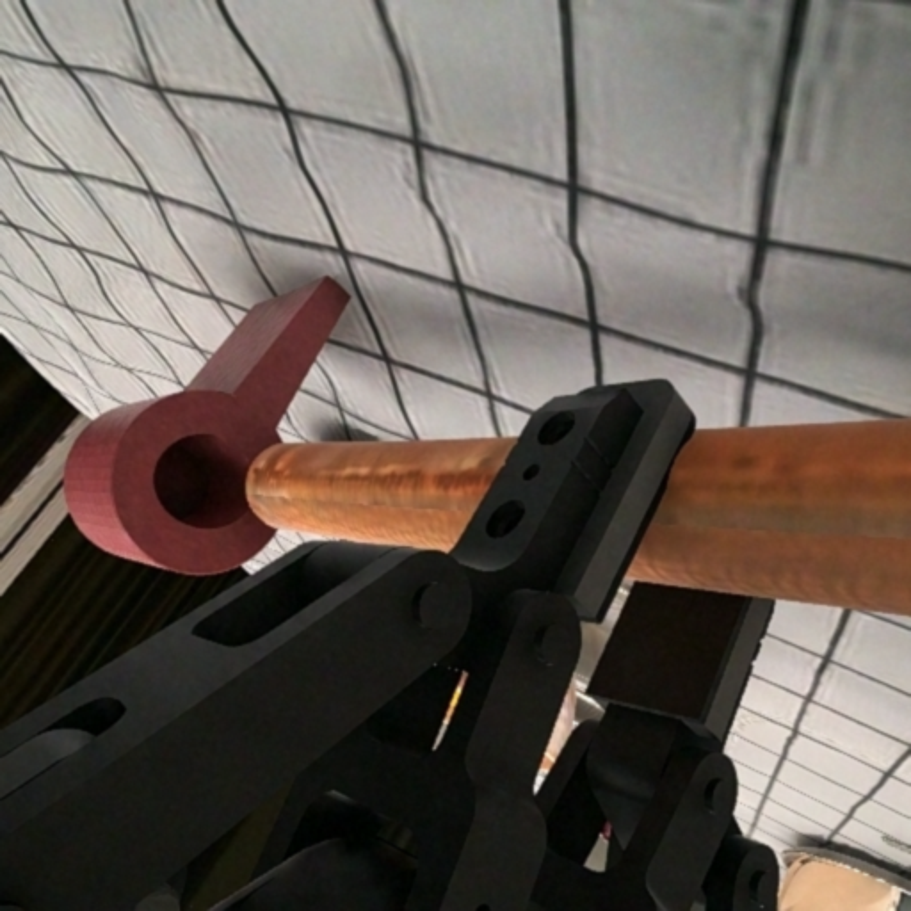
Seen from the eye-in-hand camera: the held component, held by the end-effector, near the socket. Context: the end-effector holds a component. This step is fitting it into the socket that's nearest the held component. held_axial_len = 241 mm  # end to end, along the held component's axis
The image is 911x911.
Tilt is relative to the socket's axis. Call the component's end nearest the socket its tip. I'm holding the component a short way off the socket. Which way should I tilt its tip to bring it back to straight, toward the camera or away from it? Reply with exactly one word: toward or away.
away

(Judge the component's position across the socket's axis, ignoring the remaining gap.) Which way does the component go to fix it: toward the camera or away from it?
Toward the camera, 19 mm.

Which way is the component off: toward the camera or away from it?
Away from the camera, 19 mm.
